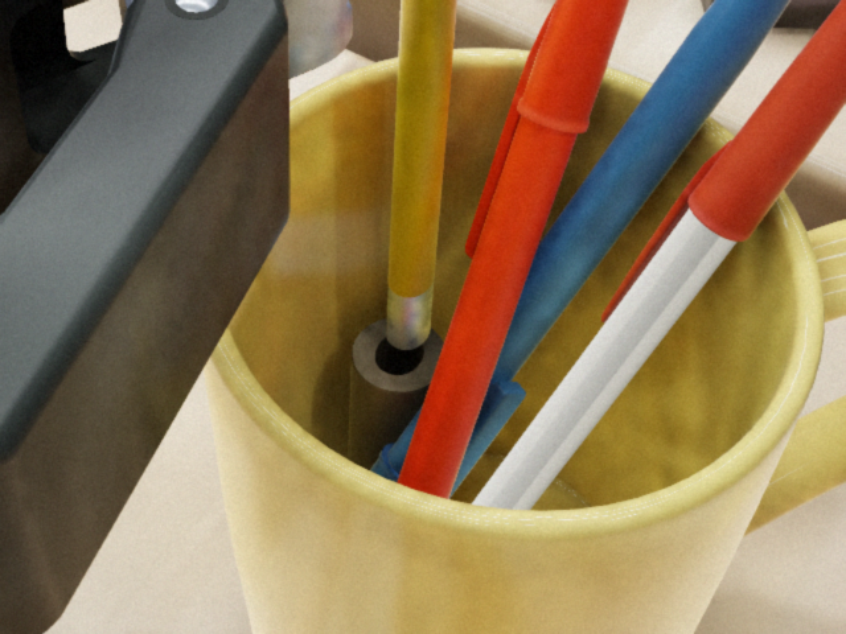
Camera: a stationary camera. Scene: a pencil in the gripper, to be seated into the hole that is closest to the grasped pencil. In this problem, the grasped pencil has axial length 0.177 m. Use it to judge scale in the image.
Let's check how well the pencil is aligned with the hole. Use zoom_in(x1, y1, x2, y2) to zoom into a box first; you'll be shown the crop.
zoom_in(260, 200, 470, 410)
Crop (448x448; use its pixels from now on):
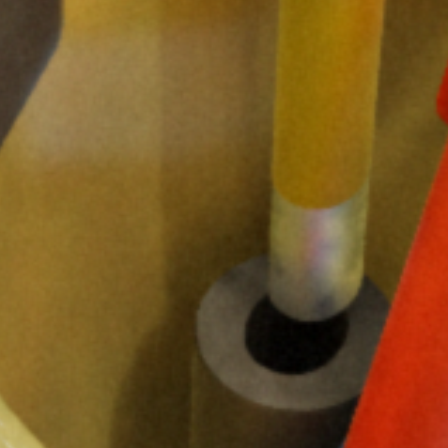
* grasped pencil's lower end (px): [314, 287]
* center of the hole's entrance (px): [296, 329]
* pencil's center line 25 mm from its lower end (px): [326, 79]
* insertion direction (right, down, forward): [-0.06, 0.63, 0.77]
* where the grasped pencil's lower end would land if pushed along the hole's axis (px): [313, 295]
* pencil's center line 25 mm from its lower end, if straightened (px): [331, 80]

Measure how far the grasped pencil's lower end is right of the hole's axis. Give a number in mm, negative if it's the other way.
1

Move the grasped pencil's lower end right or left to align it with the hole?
left

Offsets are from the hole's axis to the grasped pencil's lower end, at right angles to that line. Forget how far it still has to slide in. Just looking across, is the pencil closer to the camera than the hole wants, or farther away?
farther away

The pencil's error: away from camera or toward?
Away from the camera.

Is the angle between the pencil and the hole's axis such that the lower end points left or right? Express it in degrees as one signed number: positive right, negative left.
1
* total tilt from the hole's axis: 1 degree
